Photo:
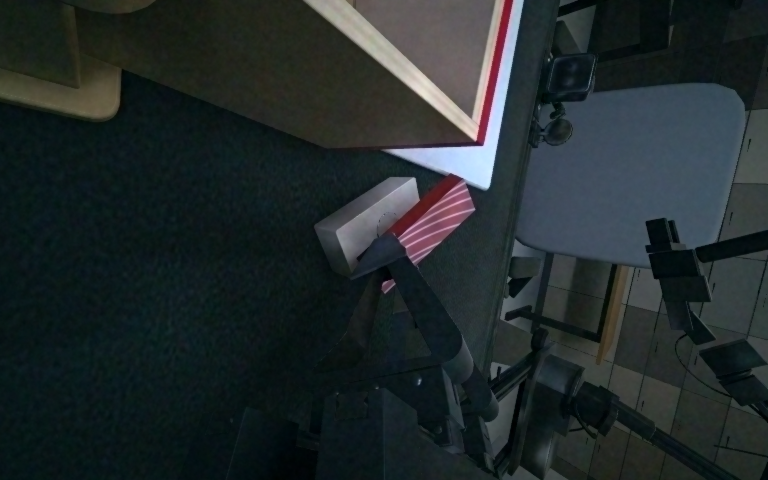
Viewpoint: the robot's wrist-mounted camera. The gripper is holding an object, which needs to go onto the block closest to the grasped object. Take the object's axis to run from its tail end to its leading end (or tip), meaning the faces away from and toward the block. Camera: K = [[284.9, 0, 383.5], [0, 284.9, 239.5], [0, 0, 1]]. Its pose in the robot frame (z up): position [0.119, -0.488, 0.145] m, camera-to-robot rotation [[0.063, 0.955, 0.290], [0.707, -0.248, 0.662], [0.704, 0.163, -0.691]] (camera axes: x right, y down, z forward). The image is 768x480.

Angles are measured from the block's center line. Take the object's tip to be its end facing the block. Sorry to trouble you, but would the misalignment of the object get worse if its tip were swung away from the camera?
Yes
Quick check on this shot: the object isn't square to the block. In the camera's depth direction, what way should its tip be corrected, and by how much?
Toward the camera, 9°
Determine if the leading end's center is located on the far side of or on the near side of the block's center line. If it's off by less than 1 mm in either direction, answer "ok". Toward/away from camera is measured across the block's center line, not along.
far side
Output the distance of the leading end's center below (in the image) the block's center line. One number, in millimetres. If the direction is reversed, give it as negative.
-1.8
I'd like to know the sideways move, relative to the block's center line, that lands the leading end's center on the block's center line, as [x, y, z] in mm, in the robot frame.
[0.6, -3.6, 0.0]
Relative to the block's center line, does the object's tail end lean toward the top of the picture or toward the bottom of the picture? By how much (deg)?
14° down
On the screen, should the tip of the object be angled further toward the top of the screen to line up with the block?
No
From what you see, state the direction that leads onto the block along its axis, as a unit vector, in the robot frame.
[0.00, 0.00, -1.00]
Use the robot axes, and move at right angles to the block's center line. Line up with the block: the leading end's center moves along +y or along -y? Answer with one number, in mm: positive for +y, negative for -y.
-3.6
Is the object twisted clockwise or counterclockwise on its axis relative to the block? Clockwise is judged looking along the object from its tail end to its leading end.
counterclockwise
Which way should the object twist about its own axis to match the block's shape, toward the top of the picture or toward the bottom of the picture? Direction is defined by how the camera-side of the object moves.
up
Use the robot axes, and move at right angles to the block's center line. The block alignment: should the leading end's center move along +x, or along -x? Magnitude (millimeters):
0.6 mm +x
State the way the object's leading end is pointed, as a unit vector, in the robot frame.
[-0.17, 0.23, -0.96]
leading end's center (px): (413, 228)
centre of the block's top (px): (388, 226)
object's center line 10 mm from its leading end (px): (424, 234)
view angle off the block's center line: 47°
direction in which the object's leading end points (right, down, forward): [-0.52, -0.38, 0.76]
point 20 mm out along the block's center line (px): (413, 231)
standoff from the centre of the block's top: 17.7 mm
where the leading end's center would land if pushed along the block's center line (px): (392, 224)
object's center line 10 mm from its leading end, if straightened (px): (427, 230)
